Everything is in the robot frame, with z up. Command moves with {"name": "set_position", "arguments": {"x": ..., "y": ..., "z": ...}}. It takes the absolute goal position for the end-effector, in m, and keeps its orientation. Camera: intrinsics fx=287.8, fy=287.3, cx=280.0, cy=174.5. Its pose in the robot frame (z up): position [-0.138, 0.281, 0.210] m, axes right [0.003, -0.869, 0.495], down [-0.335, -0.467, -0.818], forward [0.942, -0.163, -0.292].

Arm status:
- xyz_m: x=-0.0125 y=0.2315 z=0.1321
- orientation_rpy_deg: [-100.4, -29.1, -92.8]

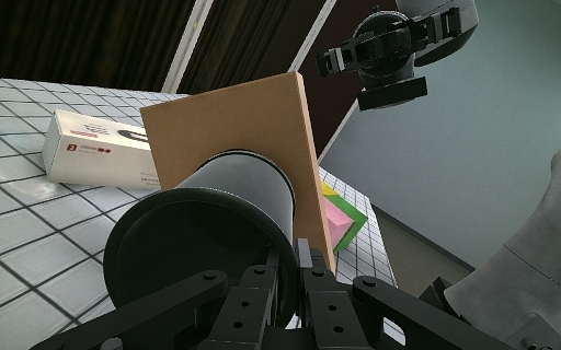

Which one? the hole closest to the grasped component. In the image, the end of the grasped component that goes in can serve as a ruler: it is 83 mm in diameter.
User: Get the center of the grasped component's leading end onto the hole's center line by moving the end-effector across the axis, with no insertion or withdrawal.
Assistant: {"name": "set_position", "arguments": {"x": -0.0117, "y": 0.2349, "z": 0.1276}}

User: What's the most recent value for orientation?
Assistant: [-100.4, -29.1, -92.8]
